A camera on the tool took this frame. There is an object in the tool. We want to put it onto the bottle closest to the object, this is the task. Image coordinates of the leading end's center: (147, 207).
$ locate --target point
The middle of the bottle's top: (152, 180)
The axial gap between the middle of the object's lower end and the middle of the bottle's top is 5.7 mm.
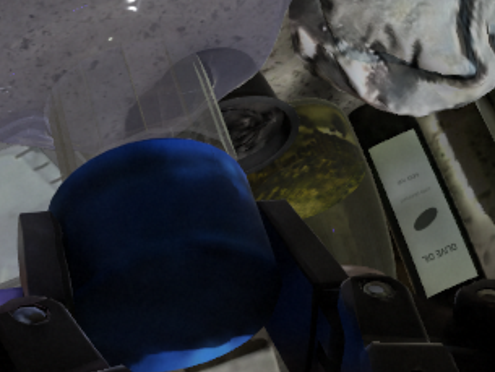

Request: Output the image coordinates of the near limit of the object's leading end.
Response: (128, 139)
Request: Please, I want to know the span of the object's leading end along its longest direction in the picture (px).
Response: 205
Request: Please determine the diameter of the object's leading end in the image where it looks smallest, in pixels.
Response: 130
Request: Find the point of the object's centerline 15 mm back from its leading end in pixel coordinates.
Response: (161, 267)
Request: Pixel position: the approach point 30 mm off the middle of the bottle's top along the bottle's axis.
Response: (188, 312)
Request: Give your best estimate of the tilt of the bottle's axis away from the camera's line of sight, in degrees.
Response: 59
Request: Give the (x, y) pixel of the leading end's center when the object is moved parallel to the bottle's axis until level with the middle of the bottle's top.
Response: (141, 184)
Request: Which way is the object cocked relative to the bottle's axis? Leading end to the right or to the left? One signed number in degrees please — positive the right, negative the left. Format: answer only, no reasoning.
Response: 1
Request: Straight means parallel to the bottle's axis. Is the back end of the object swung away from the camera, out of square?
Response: No
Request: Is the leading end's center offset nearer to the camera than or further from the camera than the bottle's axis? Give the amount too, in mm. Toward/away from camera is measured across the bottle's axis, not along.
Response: 0 mm
